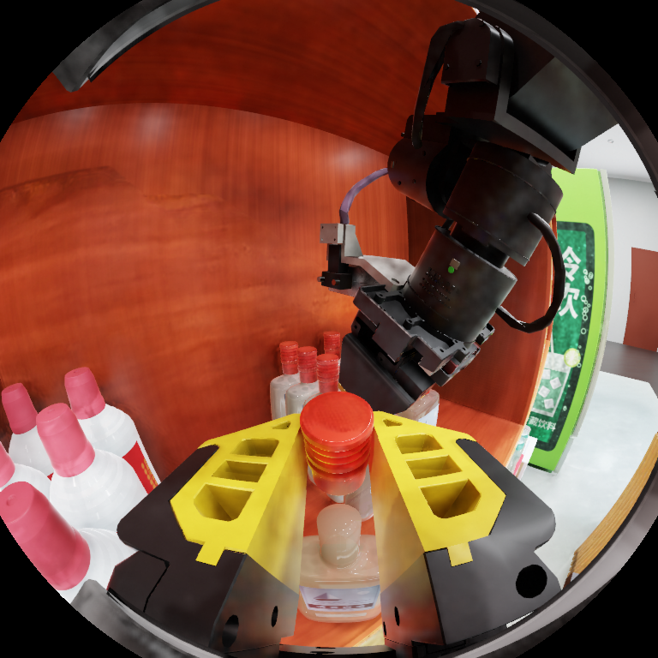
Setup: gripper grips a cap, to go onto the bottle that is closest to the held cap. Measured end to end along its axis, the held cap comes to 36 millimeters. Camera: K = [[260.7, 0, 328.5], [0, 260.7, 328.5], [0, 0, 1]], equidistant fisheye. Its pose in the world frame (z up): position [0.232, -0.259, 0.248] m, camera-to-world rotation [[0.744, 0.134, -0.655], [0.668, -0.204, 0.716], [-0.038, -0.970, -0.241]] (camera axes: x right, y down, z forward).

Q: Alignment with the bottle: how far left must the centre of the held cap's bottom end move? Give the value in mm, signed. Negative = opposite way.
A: 0.5

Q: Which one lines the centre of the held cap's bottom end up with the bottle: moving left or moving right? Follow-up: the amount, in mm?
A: 0.5 mm left

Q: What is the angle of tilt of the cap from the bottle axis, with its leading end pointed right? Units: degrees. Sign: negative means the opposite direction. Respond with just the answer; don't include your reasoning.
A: 0

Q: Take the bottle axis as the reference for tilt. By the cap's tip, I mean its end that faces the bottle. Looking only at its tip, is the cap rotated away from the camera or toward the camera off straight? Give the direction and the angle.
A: Away from the camera, 15°

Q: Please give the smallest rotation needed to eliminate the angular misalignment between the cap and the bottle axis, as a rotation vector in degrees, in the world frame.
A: [-12, -10, 0]

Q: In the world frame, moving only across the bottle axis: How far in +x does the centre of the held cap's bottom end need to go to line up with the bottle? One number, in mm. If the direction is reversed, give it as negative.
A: 6.4

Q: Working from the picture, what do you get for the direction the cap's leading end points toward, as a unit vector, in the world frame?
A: [-0.17, 0.20, -0.97]

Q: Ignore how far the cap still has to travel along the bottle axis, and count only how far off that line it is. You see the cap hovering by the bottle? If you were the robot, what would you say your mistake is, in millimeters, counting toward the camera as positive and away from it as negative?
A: -10.3 mm

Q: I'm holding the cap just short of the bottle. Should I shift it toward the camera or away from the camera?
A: I should shift it toward the camera.
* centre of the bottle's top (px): (339, 519)
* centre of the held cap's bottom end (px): (339, 473)
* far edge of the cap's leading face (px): (338, 452)
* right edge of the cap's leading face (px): (365, 472)
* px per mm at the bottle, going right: 2.4
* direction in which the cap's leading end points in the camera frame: [0.05, 0.87, 0.48]
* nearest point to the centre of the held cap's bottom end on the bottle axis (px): (338, 492)
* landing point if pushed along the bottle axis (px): (339, 501)
